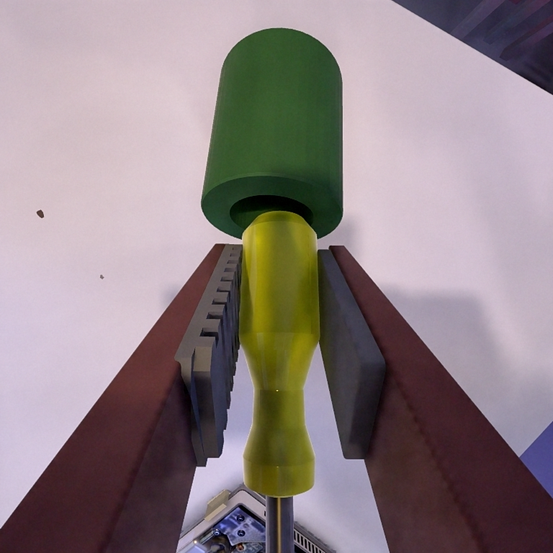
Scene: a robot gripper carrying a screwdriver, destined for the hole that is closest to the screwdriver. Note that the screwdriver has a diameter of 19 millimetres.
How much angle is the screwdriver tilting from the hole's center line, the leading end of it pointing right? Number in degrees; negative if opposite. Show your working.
Leading end at [279, 223]
50 mm back along its center line: [279, 439]
If it were straight, that would be at [265, 438]
The difference has a component of 14.3 px right
At about 4.8 px/mm, that's 14.3 / 4.8 = 3.0 mm
Its rear end leans asin(3.0 / 50) = 3° that way, so its leading end points left
Answer: -3

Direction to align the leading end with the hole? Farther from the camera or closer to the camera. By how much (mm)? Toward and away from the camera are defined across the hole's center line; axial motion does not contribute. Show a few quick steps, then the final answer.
Leading end at [279, 223], hole at [271, 218]
Gap along the axis ≈ 1.2 mm
Pushed straight in, it lands at [279, 219]
Its miss has a component of 0.2 px farther from the camera
Scale that way ≈ 1.84 px/mm
Offset = 0.2 / 1.84 = 0.1 mm
Answer: Closer, 0.1 mm

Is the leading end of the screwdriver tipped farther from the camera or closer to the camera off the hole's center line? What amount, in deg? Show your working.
If it were straight, the screwdriver would be seen about 63° from end-on
It's seen about 62° from end-on
Its rear end leans 63 - 62 = 1° closer to the camera, so its leading end points farther from the camera
Answer: Farther, 1°

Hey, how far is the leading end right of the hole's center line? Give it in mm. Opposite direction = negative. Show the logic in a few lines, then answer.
Leading end at [279, 223], hole at [271, 218]
Gap along the axis ≈ 1.2 mm
Pushed straight in, it lands at [279, 219]
Its miss has a component of 7.9 px right
Scale that way ≈ 3.85 px/mm
Offset = 7.9 / 3.85 = 2.1 mm
Answer: 2.1
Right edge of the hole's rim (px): [313, 221]
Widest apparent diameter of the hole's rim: 85 px
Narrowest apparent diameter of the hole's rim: 40 px
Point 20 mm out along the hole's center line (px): [266, 293]
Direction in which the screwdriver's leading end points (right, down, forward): [0.00, -0.95, 0.30]
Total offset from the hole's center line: 2.1 mm
